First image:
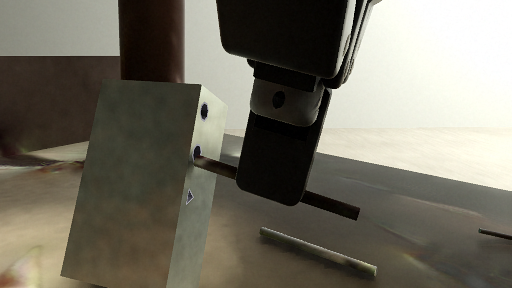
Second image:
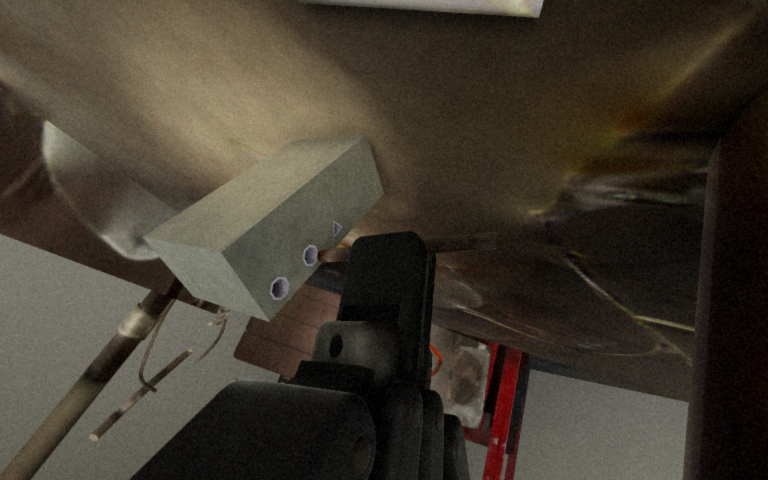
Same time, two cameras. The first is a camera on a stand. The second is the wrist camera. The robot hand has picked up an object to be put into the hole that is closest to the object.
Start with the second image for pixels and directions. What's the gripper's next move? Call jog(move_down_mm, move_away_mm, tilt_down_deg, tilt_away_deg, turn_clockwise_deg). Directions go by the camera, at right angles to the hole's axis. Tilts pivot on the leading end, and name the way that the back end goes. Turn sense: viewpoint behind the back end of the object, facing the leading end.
jog(0.4, -3.4, 11, -3, 0)
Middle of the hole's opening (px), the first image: (197, 153)
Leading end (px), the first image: (196, 160)
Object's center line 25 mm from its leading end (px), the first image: (265, 183)
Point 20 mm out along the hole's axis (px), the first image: (251, 159)
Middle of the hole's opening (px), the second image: (310, 255)
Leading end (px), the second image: (321, 255)
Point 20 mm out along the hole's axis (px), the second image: (360, 263)
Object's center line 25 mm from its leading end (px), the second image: (388, 250)
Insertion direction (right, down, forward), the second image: [-0.85, -0.09, 0.52]
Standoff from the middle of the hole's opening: 1.4 mm
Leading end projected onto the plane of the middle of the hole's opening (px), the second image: (318, 255)
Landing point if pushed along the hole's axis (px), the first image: (193, 160)
